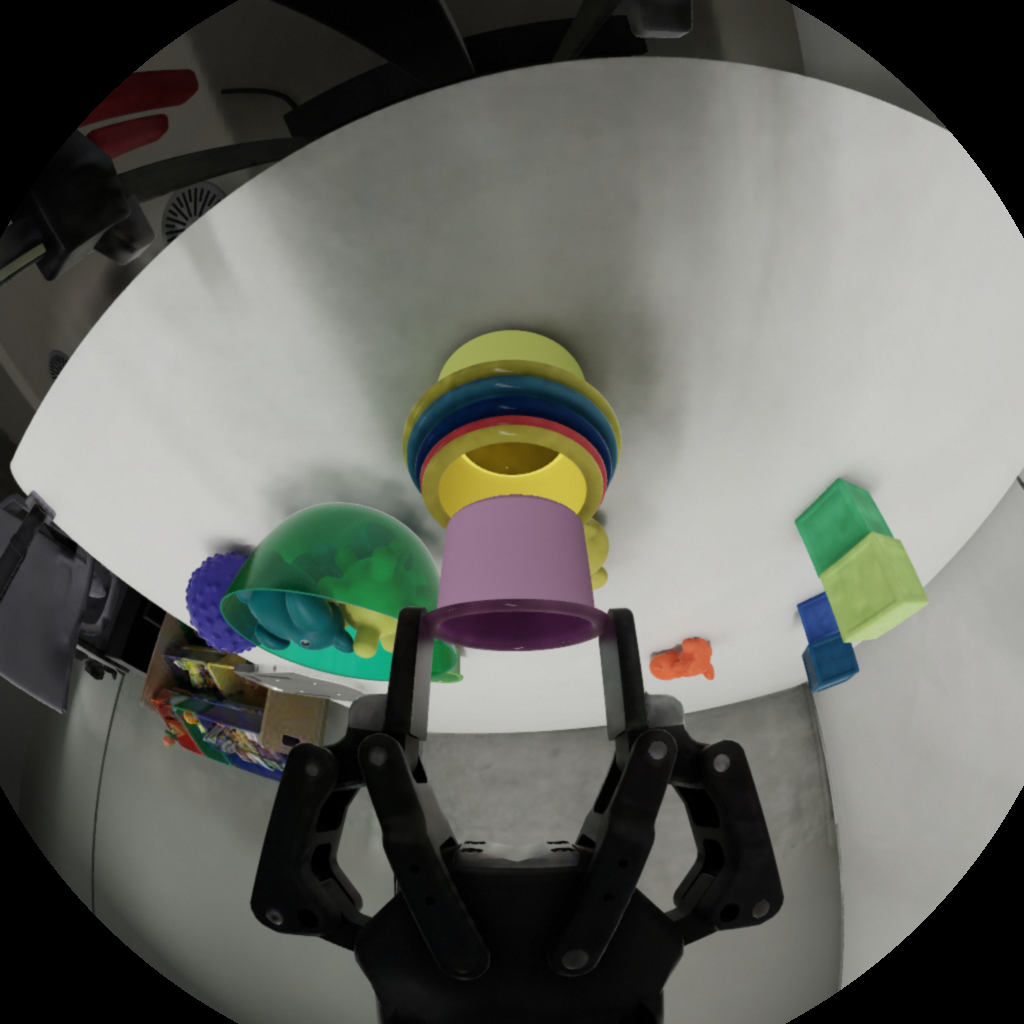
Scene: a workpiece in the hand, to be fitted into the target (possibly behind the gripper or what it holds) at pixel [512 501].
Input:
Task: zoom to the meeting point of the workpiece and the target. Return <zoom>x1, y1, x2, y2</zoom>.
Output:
<zoom>340, 370, 640, 670</zoom>
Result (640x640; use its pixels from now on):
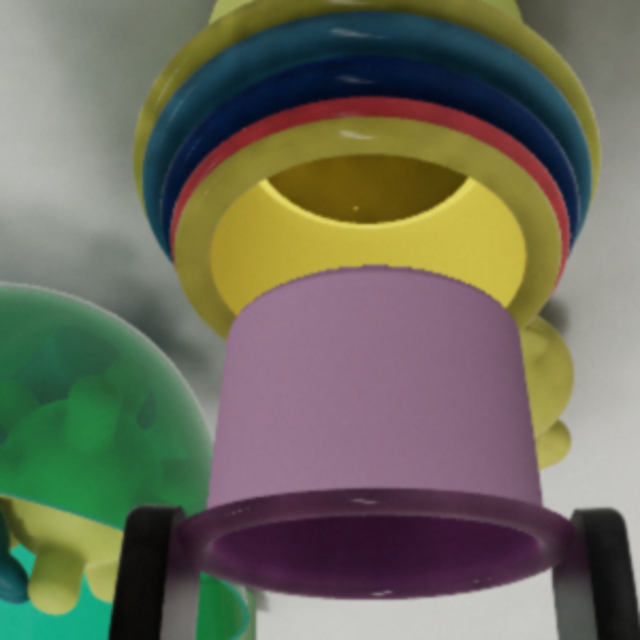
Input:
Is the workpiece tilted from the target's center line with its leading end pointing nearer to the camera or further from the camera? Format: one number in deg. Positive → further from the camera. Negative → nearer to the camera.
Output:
-8
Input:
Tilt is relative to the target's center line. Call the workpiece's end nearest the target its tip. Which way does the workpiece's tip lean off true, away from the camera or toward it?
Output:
Toward
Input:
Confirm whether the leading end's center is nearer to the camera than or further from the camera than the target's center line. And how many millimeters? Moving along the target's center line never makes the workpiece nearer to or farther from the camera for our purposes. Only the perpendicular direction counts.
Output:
further, 4.3 mm
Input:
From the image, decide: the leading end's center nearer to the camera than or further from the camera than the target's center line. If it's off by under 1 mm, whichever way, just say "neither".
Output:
further
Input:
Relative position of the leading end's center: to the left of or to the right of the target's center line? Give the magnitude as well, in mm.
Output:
right, 0.8 mm
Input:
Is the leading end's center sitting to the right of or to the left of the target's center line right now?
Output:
right
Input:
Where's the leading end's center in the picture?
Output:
(373, 336)
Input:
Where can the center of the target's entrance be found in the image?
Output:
(368, 279)
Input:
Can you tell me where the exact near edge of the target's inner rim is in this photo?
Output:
(366, 155)
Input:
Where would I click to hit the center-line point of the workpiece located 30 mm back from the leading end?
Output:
(375, 510)
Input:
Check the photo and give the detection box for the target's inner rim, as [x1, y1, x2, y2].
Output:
[205, 156, 530, 371]
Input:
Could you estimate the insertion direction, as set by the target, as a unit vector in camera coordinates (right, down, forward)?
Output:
[0.00, -0.78, 0.63]
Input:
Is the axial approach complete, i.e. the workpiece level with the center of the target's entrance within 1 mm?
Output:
no
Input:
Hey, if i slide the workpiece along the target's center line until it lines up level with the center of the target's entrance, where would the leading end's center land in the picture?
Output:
(373, 296)
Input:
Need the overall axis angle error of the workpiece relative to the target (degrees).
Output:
8°
